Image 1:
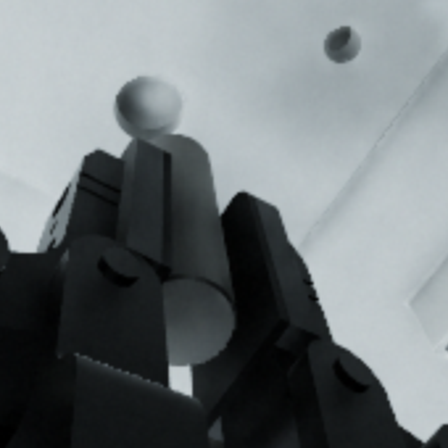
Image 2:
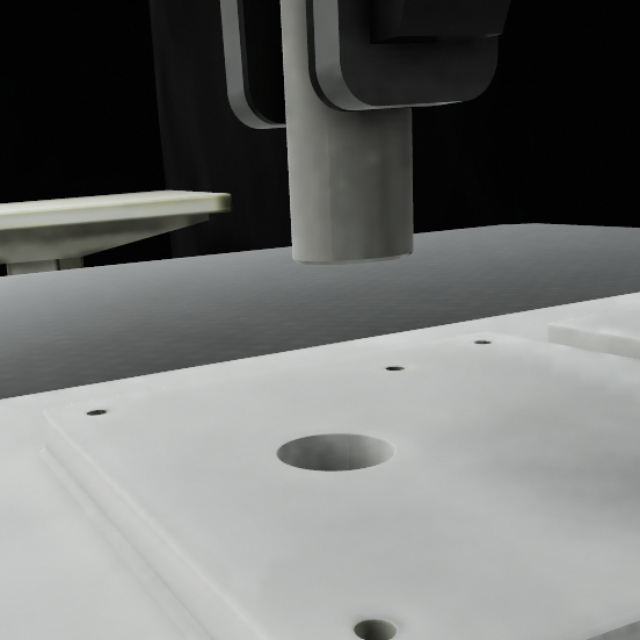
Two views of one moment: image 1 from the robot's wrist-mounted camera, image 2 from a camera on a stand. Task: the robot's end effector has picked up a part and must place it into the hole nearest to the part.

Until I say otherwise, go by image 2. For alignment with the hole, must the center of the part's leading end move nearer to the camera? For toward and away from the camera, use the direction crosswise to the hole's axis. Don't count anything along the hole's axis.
no

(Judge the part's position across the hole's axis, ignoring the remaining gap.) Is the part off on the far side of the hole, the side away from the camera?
No
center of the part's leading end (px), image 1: (172, 168)
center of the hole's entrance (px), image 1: (149, 109)
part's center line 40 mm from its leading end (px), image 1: (178, 284)
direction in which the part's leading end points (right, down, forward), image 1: [-0.06, -0.36, 0.93]
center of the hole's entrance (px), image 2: (335, 450)
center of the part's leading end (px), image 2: (352, 258)
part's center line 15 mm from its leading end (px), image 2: (348, 142)
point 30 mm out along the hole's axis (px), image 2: (327, 246)
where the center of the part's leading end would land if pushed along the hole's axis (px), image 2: (358, 457)
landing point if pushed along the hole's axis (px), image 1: (168, 115)
